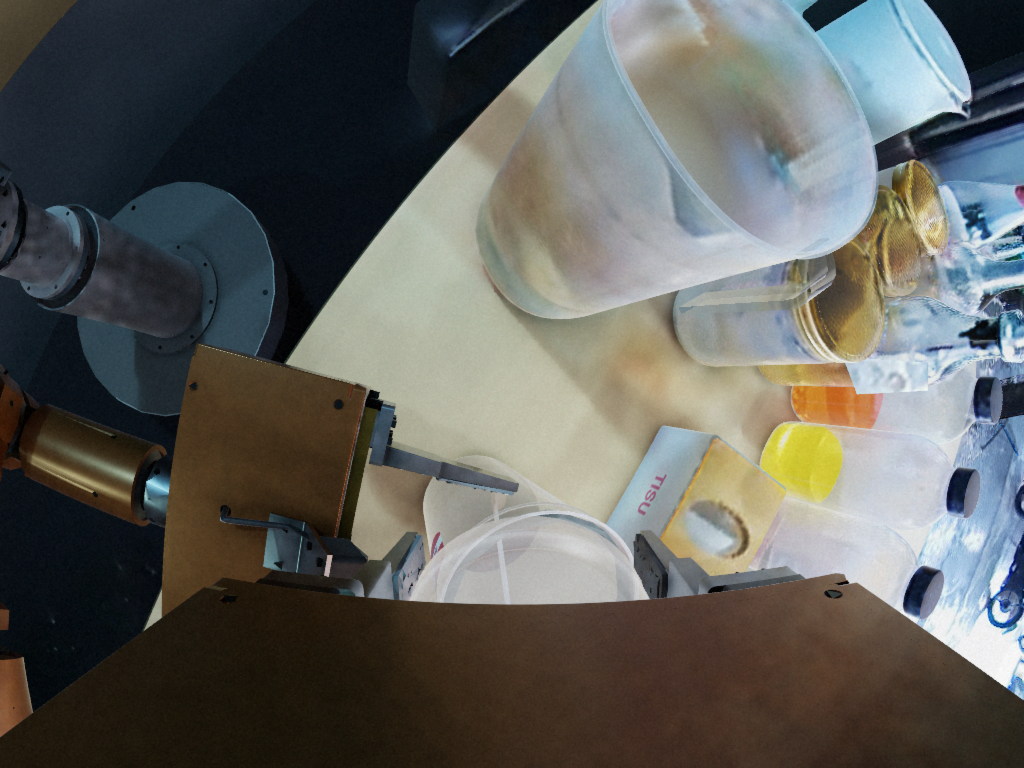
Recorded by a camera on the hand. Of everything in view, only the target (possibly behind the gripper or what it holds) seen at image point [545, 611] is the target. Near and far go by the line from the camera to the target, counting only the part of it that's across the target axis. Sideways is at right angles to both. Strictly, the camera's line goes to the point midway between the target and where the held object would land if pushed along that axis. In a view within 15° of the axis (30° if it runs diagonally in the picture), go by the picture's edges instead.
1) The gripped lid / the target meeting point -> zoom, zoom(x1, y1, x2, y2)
zoom(350, 268, 850, 768)
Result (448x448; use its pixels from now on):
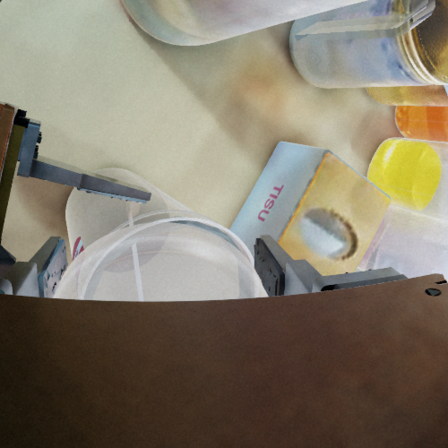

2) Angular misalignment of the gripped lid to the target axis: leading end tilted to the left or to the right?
Right

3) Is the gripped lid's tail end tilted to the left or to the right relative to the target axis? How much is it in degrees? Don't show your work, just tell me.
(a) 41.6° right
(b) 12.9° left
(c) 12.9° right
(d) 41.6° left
b

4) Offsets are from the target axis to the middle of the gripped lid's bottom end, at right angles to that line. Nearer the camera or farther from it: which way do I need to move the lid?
Farther from it.

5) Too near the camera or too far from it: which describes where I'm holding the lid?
Too near the camera.

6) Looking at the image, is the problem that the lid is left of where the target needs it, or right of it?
It's left of it.

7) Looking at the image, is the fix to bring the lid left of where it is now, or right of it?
The fix is to bring it right.
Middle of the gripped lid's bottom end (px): (160, 322)
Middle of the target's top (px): (175, 308)
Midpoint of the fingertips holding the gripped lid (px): (160, 256)
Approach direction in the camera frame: [-0.24, -0.01, 0.97]
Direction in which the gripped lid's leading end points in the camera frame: [0.01, -0.02, 1.00]
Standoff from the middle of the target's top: 17.6 mm
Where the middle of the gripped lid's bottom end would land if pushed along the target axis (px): (150, 305)
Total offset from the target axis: 13.0 mm
